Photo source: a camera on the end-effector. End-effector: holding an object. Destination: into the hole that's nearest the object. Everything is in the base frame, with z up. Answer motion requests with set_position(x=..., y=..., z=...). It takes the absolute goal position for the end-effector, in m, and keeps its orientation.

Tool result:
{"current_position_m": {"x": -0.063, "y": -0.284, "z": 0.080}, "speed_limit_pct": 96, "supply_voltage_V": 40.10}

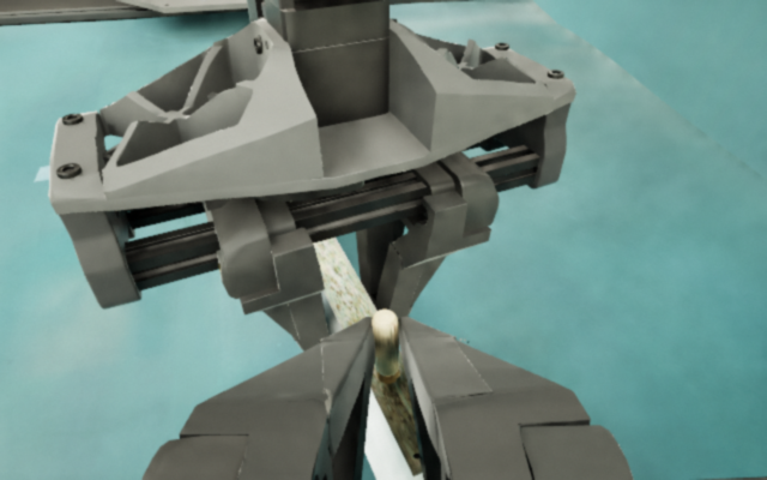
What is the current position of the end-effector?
{"x": -0.063, "y": -0.284, "z": 0.080}

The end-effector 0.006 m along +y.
set_position(x=-0.063, y=-0.278, z=0.080)

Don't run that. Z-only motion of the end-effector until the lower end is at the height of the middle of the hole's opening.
set_position(x=-0.063, y=-0.284, z=0.074)
